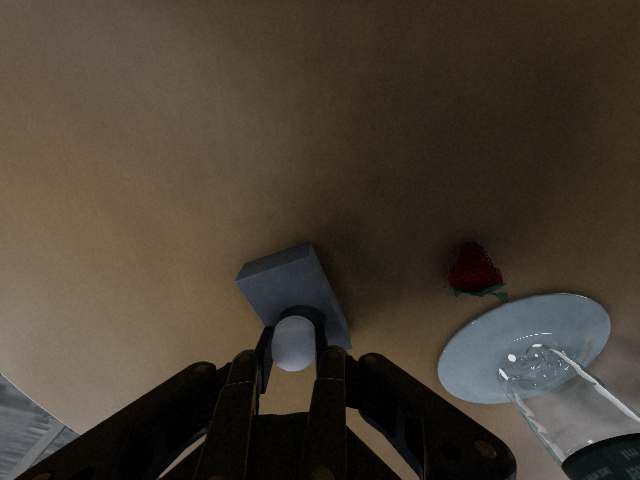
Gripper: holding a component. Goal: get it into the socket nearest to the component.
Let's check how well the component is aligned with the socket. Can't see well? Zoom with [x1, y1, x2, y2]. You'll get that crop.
[220, 280, 350, 410]
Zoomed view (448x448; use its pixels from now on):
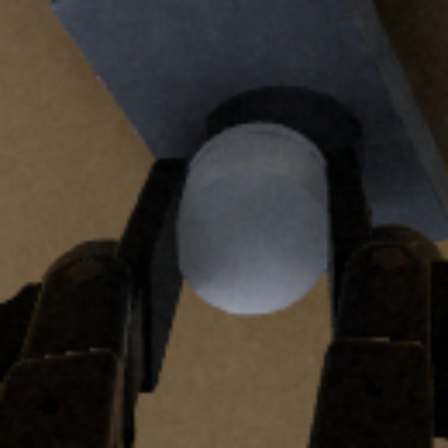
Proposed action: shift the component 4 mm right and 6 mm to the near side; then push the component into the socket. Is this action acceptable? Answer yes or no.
No. Swing the component's tail end 20° to the far side, pivoting on its leading end. Then make that move, and push it straight in.
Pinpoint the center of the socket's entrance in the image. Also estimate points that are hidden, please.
[283, 151]
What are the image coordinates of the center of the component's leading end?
[258, 193]
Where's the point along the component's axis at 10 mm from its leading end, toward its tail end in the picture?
[255, 221]
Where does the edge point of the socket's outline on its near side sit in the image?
[289, 85]
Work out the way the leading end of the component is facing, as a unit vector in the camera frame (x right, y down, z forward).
[-0.05, -0.11, 0.99]
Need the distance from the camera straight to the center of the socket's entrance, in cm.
17.0 cm
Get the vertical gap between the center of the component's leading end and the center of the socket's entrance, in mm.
6
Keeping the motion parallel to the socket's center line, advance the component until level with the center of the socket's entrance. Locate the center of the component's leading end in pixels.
[260, 171]
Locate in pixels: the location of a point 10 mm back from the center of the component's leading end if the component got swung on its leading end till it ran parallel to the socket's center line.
[254, 236]
